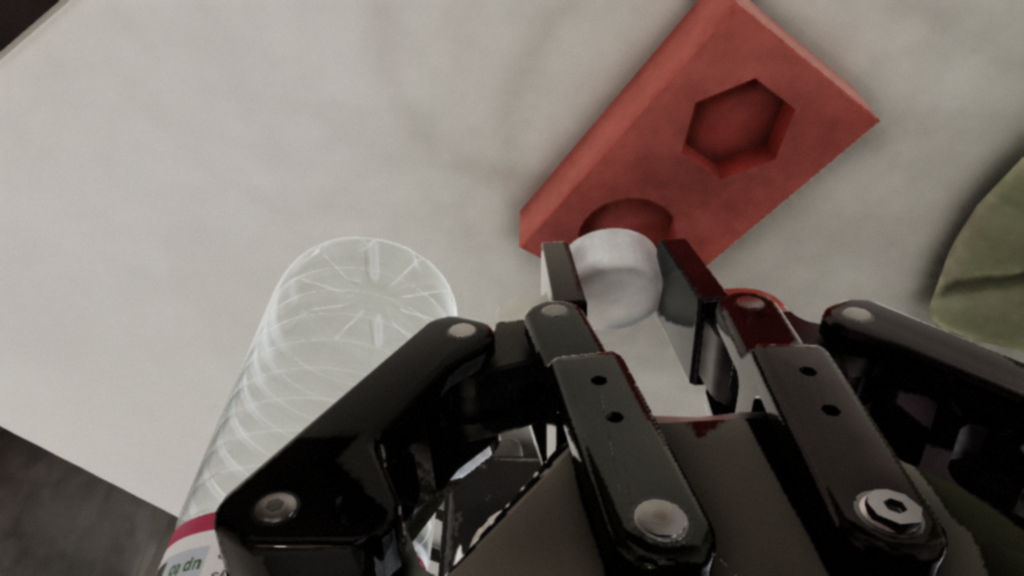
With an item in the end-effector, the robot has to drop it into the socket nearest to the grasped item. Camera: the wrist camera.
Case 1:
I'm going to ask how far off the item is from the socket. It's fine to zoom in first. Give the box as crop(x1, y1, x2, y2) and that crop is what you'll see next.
crop(470, 40, 760, 330)
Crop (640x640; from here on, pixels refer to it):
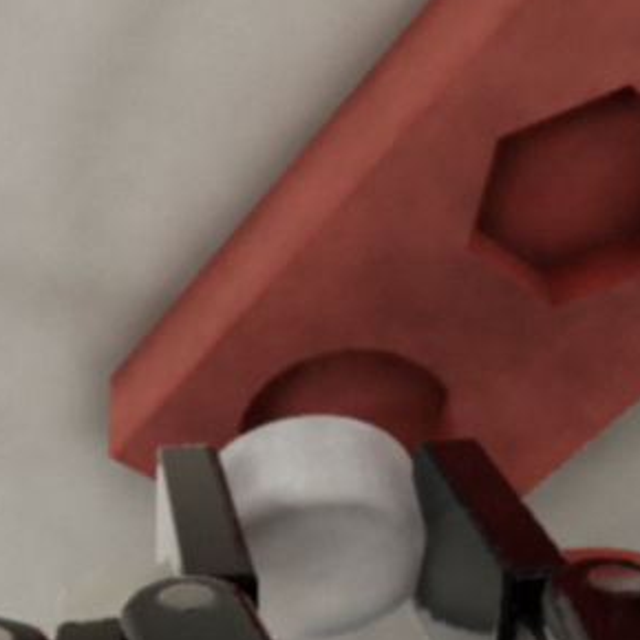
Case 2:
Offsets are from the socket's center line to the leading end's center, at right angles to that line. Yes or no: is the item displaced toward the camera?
Yes
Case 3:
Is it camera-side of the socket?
Yes.
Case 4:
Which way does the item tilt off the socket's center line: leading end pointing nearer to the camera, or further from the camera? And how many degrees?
4° nearer
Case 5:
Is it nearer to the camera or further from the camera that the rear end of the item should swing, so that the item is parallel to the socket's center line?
Nearer
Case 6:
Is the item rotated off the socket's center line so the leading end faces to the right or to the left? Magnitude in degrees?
1° left
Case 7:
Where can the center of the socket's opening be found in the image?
(346, 437)
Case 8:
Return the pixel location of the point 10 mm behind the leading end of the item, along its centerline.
(314, 556)
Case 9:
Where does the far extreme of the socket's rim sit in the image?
(356, 516)
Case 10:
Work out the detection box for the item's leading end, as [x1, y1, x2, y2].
[196, 415, 416, 569]
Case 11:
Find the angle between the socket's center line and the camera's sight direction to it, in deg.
40
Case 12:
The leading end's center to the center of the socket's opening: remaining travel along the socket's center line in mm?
15 mm
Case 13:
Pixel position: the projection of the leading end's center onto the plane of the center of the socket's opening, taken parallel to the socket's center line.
(295, 419)
